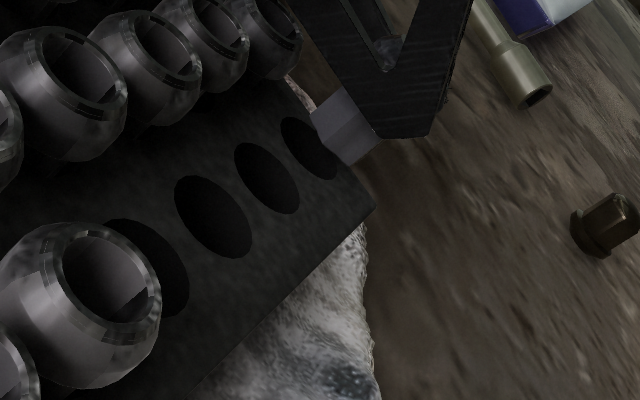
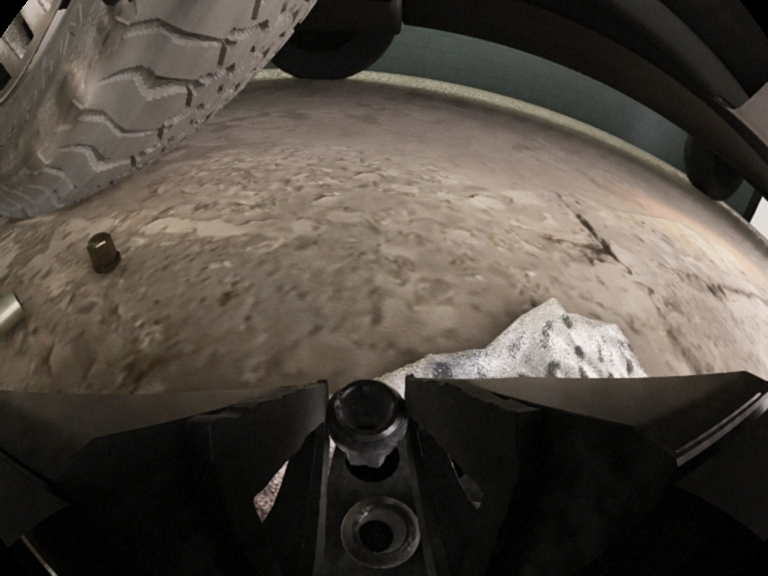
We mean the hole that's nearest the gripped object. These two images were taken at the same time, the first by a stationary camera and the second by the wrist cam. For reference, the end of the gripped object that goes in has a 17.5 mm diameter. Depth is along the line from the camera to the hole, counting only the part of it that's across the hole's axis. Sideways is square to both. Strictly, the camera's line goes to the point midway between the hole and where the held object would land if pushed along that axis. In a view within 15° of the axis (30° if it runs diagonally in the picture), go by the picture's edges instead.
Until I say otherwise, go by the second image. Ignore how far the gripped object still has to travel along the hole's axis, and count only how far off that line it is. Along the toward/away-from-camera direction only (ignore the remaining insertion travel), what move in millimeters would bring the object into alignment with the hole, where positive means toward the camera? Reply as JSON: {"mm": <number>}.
{"mm": 2}
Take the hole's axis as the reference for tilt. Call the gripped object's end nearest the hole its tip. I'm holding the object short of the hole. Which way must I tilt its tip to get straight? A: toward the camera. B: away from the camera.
A
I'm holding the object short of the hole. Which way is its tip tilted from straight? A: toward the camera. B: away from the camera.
B
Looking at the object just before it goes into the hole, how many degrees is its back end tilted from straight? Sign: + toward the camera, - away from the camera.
+2°
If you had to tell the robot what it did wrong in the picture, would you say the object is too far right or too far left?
I'd say it's too far left.
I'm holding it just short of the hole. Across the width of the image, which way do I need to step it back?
To the right.
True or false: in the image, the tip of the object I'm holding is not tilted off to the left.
True
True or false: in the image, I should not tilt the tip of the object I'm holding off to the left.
False
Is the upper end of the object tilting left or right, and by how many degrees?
Left, 4 degrees
